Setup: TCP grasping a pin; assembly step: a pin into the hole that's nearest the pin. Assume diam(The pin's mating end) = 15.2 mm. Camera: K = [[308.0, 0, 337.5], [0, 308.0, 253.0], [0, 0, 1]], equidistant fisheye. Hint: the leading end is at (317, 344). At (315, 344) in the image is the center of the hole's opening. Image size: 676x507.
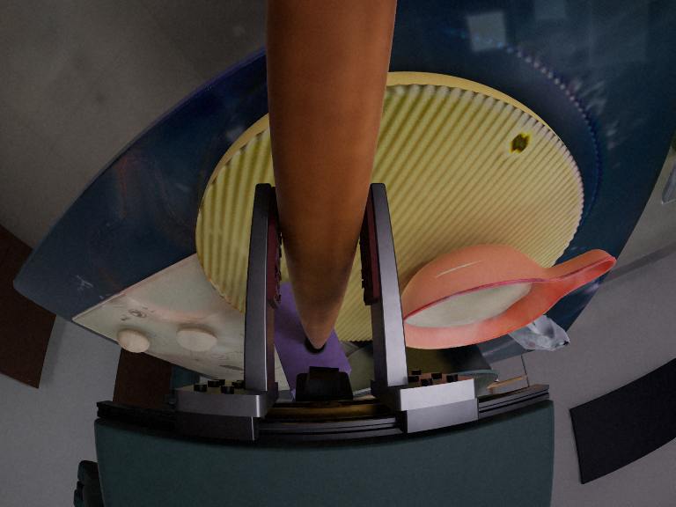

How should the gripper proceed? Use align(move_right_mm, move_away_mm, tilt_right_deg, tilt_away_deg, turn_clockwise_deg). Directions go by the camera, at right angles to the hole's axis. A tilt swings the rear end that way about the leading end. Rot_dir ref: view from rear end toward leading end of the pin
align(-2.3, 1.0, 0, 4, 0)

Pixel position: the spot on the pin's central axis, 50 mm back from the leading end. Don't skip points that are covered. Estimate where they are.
(318, 327)

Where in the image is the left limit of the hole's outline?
(305, 344)

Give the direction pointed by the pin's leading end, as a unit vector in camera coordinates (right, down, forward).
[-0.07, 0.51, 0.85]

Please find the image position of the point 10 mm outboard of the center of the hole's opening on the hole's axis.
(314, 340)

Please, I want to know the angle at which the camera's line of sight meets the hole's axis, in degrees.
19°

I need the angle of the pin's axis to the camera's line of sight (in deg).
14°

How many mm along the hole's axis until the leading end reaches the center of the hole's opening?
Hard to tell from this far: about 0 to 19 mm. A closer look would settle it.

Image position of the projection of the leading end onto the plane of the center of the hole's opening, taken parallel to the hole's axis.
(317, 345)

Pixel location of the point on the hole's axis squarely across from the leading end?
(315, 343)
